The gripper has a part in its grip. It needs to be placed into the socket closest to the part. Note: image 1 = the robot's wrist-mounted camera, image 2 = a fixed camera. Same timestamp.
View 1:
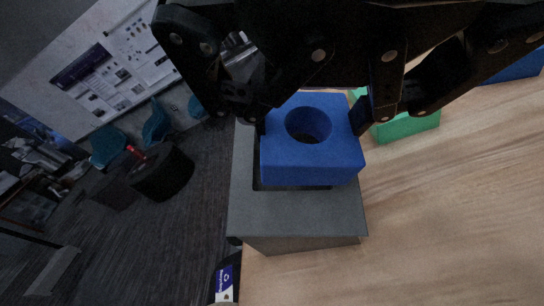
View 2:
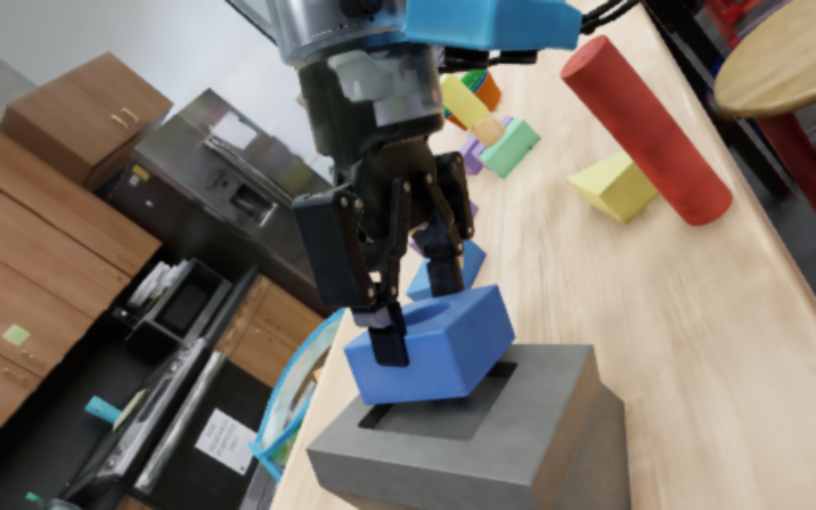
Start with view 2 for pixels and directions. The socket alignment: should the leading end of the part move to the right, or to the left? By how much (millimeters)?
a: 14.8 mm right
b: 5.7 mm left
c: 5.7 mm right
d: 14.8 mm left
b

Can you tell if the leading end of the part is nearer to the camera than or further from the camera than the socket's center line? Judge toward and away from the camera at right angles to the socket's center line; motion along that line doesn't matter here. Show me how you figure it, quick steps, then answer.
View 2: leading end at (442, 370), socket at (439, 394)
View 1: leading end at (301, 148), socket at (290, 153)
Let g be the gap along the axis, d the offset away from view 2's camera, and s the offset to the right in view 2
s ≈ 5.7 mm
In view 2 it looks 12.9 mm out along the axis: 0.86 g + 0.5 d = 12.9
In view 1 it looks 10.0 mm across the axis (right is positive): 0.75 d + 0.66 s = 10.0
Solving: g = 10.2 mm, d = 8.3 mm
So: Further

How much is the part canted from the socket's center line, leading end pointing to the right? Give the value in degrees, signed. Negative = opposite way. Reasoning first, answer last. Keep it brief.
Leading end at (442, 370)
30 mm back along its center line: (425, 326)
If it were straight, that would be at (429, 327)
The difference has a component of 3.6 px to the left
At about 1.64 px/mm, that's 3.6 / 1.64 = 2.2 mm
Its back end leans asin(2.2 / 30) = 4° that way, so its leading end points to the right
So: 4

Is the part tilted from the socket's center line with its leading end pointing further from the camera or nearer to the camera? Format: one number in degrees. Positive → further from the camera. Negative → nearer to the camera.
-9
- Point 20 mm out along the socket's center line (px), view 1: (291, 145)
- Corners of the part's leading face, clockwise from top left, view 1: (262, 118), (333, 119), (348, 185), (261, 185)
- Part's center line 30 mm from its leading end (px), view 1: (306, 129)
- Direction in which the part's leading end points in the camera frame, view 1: [-0.01, 0.51, 0.86]
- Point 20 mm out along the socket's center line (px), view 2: (430, 365)
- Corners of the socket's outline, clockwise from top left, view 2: (416, 359), (519, 362), (470, 442), (354, 427)
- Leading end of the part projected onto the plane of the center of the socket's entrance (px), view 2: (446, 384)
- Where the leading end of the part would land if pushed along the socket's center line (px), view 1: (300, 152)

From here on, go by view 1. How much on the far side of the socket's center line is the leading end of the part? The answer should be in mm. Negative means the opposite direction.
1.8

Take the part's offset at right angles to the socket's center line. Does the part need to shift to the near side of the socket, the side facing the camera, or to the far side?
near
